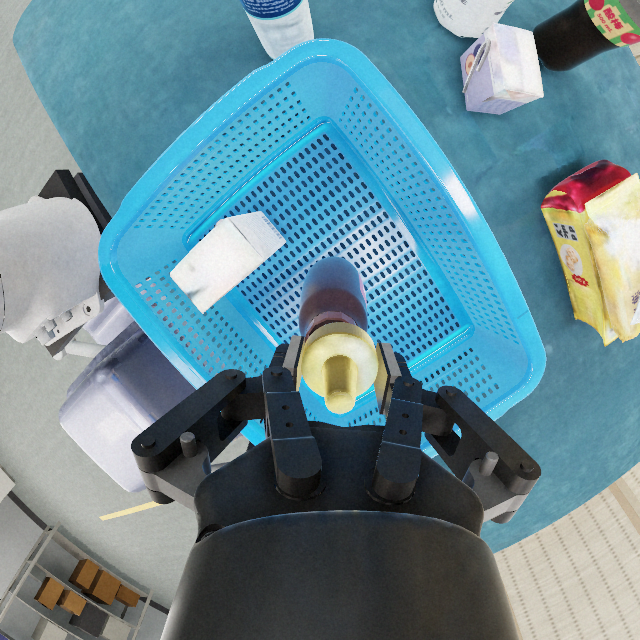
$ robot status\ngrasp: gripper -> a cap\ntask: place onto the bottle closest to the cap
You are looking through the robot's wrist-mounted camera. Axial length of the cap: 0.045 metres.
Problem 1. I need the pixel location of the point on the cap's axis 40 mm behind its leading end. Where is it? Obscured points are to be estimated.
[340, 397]
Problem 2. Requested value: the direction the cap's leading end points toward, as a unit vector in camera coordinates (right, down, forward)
[0.05, -0.36, 0.93]
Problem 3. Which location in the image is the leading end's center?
[339, 355]
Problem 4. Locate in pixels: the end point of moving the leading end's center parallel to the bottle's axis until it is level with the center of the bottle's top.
[339, 341]
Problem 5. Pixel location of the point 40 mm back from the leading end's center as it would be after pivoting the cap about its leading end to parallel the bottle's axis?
[339, 396]
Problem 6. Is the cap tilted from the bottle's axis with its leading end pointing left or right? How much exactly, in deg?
0°
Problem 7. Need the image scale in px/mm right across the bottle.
1.7
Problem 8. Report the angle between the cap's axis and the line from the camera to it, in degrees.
28°
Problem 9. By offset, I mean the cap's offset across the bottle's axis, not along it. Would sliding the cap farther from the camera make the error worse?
No
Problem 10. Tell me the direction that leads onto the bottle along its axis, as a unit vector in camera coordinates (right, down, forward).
[0.05, -0.36, 0.93]
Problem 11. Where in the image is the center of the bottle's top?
[332, 343]
